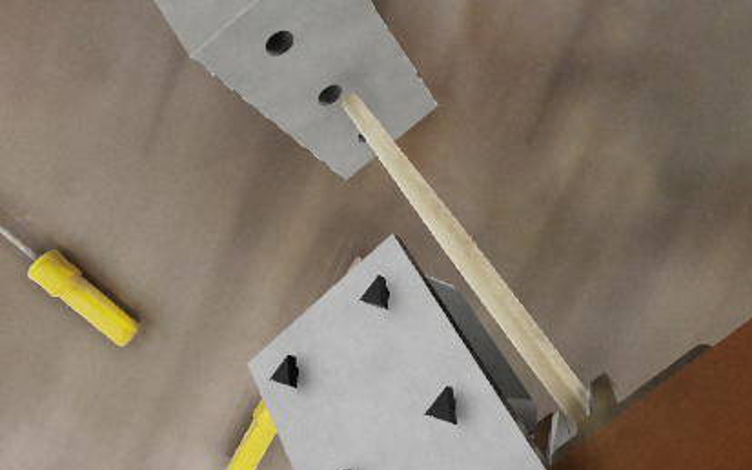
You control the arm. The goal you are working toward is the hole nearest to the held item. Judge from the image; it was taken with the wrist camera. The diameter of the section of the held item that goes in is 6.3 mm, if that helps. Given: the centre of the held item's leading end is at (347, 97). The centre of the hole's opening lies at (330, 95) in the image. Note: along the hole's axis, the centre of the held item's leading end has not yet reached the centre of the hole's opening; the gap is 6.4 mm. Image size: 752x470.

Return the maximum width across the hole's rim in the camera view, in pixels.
27 px
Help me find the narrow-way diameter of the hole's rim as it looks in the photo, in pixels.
16 px
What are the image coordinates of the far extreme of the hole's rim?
(335, 101)
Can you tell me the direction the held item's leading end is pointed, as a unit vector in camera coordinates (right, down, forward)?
[-0.54, -0.74, 0.40]
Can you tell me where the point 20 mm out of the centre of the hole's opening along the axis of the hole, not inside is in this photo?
(363, 139)
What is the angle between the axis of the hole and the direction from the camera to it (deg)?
53.6 degrees
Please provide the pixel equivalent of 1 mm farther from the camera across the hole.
2.0
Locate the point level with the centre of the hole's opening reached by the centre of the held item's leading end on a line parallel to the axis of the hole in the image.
(336, 83)
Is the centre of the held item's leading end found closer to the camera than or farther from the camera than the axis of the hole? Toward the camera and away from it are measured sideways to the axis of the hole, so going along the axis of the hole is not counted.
Closer
